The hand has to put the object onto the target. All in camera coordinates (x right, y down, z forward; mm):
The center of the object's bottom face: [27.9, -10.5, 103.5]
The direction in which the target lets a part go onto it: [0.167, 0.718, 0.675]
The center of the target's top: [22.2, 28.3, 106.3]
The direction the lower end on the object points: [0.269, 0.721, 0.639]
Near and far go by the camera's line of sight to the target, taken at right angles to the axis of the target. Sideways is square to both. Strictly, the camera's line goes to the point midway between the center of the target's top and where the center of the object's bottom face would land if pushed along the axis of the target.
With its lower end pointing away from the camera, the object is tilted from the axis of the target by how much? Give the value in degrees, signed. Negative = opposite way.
-1
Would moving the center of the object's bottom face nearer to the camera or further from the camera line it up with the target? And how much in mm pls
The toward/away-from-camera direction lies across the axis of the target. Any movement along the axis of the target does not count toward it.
nearer, 25.9 mm
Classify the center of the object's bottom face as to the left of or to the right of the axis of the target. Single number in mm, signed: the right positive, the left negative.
6.5
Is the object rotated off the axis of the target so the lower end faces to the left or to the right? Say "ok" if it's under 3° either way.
right
